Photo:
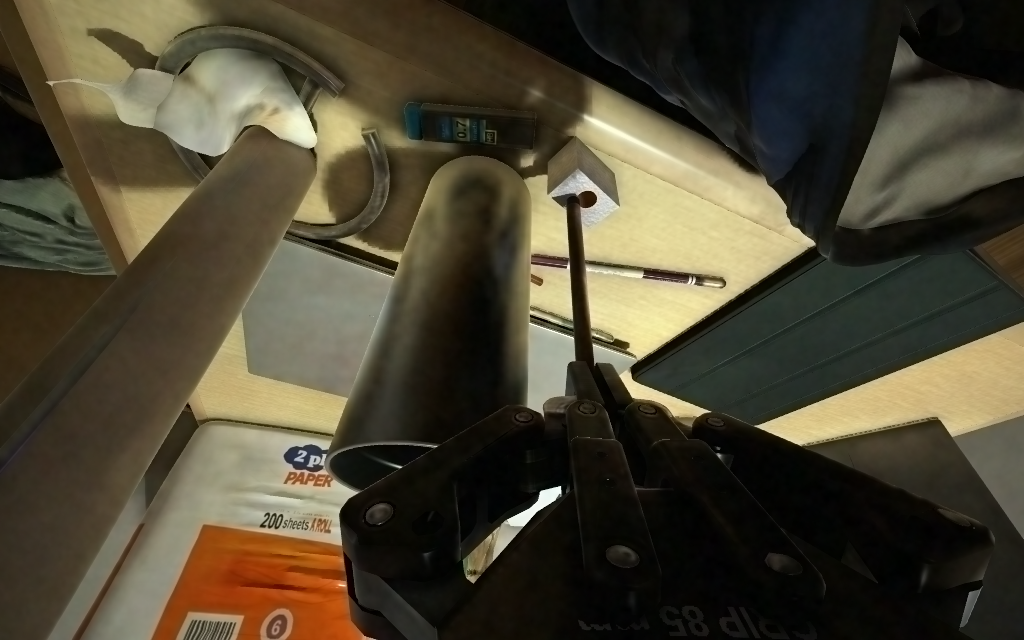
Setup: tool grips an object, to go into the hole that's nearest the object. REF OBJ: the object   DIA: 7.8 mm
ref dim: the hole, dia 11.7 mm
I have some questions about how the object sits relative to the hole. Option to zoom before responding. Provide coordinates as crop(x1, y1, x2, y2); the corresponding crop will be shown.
crop(510, 140, 610, 240)
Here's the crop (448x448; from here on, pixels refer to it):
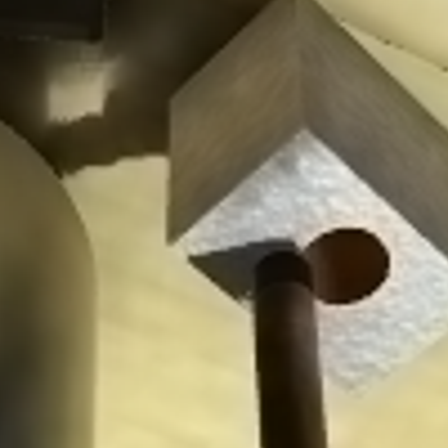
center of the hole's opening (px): (343, 267)
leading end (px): (280, 270)
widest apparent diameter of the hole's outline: 93 px
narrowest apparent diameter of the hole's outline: 76 px
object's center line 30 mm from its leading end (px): (293, 436)
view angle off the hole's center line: 35 deg
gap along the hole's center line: 2.0 mm
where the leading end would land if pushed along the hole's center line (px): (280, 261)

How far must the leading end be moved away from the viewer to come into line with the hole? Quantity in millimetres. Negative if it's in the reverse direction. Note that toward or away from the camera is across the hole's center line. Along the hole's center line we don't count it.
+1.9

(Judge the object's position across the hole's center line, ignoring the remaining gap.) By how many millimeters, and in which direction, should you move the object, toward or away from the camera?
1.9 mm away from the camera

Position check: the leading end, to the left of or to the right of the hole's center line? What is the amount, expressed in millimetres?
left, 8.0 mm

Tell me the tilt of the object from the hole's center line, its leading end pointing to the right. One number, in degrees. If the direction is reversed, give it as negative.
-1

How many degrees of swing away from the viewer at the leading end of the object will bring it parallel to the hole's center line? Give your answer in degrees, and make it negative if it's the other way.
+4

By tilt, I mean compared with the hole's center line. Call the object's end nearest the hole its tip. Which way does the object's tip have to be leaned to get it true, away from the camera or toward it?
Away
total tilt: 5 deg
